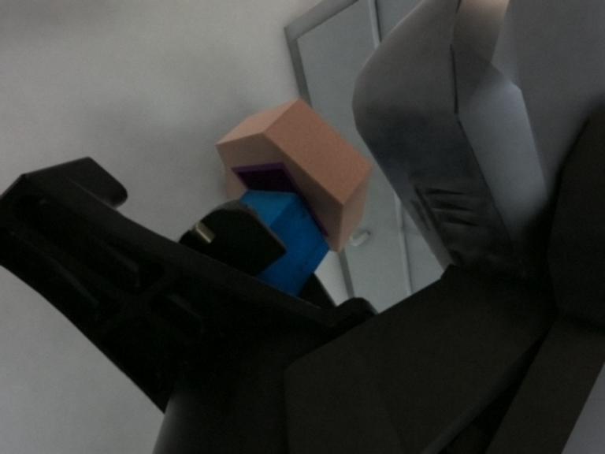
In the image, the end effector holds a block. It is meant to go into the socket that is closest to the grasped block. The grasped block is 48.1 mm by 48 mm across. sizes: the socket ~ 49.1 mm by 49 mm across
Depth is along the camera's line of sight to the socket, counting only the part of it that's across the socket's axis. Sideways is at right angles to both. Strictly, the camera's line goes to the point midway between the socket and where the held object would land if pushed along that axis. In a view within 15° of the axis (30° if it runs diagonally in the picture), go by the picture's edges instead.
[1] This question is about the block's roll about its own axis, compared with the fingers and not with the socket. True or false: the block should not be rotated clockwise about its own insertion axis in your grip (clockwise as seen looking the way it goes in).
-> True
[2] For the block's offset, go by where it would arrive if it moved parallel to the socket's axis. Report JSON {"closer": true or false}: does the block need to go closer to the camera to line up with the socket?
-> {"closer": true}
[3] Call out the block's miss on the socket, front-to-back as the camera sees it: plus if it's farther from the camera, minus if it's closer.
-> +3.2 mm
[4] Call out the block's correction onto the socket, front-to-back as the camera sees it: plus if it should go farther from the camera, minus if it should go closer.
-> -3.2 mm
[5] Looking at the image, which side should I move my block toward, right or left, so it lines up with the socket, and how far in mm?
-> Left, 12.1 mm
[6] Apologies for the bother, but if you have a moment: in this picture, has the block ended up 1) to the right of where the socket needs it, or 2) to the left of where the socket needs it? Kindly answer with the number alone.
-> 1
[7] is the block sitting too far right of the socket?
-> yes
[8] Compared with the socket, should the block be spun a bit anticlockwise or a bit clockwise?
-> anticlockwise
